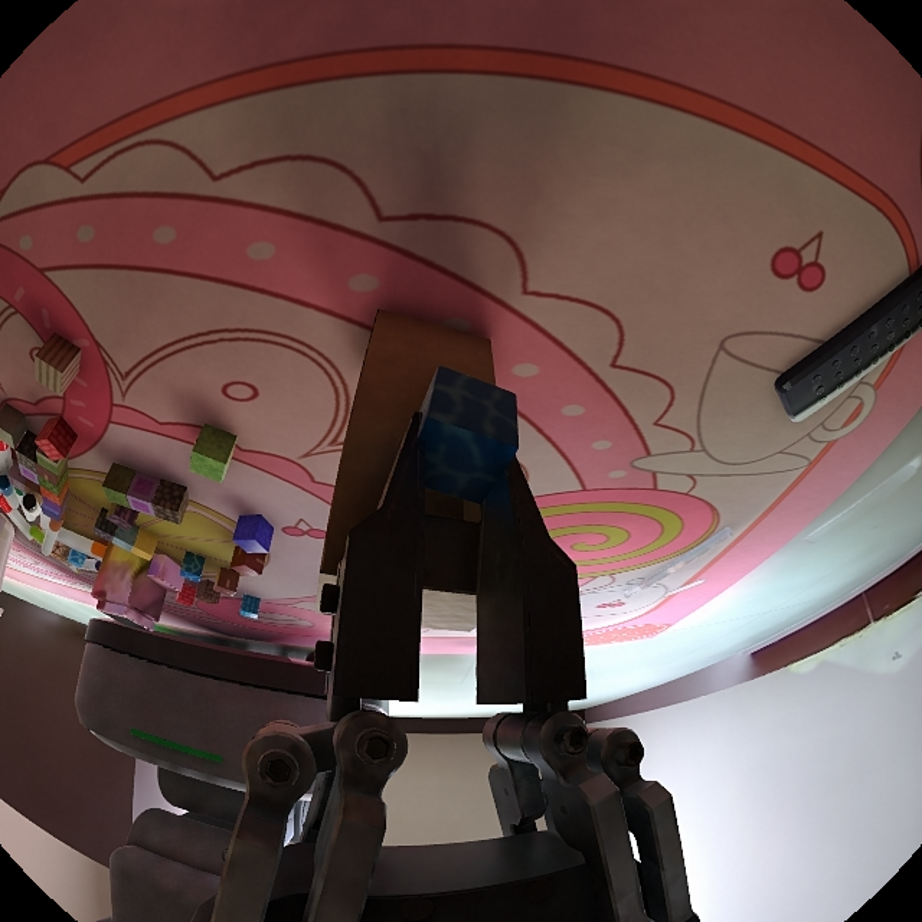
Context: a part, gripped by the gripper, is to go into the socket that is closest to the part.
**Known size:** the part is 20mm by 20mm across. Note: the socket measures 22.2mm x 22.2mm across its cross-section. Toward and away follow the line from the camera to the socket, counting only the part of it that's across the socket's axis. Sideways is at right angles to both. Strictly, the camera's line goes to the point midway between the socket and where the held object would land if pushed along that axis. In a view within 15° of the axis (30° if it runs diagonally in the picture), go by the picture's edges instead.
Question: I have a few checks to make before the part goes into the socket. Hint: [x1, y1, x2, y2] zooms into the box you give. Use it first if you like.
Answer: [350, 340, 550, 540]
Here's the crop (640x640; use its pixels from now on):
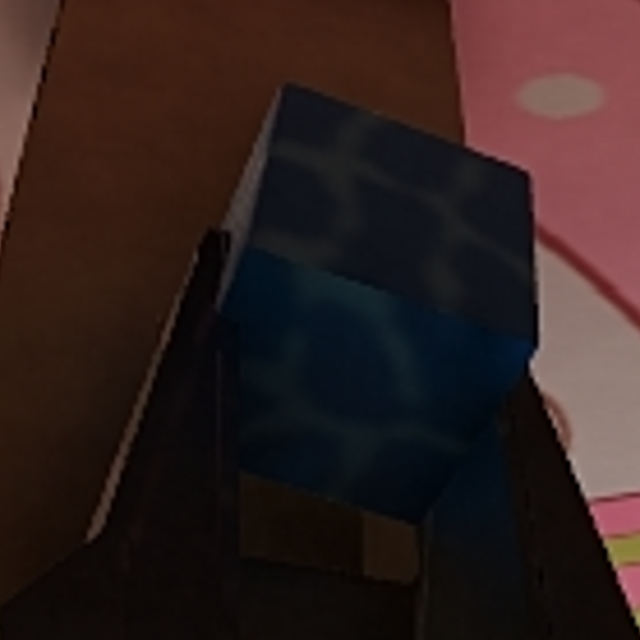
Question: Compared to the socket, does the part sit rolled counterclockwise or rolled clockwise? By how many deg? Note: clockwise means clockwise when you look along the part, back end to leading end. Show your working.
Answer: Across its leading end, its midline runs from (181, 354) to (425, 434)
Matched to the socket, that would run from (179, 366) to (425, 422)
So it's rolled about 7° clockwise
=> Clockwise, 7 degrees
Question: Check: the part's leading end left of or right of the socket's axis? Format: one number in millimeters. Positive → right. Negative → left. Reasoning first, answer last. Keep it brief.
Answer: Leading end at (305, 395), socket at (283, 442)
Gap along the axis ≈ 6.1 mm
Pushed straight in, it lands at (281, 440)
Its miss has a component of 2.7 px left
Scale that way ≈ 12.52 px/mm
Offset = 2.7 / 12.52 = 0.2 mm
=> -0.2
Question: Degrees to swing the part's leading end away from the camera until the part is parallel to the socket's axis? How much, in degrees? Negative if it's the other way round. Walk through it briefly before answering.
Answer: Leading end at (305, 395)
20 mm back along its center line: (406, 201)
If it were straight, that would be at (400, 217)
The difference has a component of 17.8 px away from the camera
At about 9.53 px/mm, that's 17.8 / 9.53 = 1.9 mm
Its back end leans asin(1.9 / 20) = 5° that way, so its leading end points toward the camera
=> 5
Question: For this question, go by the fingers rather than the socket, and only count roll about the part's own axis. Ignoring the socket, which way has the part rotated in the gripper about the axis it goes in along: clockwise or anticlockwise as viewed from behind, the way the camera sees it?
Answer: clockwise
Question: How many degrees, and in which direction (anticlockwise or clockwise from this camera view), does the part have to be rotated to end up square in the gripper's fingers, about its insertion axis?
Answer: 8°, anticlockwise
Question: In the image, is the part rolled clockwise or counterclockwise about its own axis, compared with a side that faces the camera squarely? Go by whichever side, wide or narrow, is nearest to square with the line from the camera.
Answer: Counterclockwise
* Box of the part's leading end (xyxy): [157, 271, 430, 533]
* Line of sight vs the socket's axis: 39 degrees
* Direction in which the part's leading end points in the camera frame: [-0.36, 0.65, 0.67]
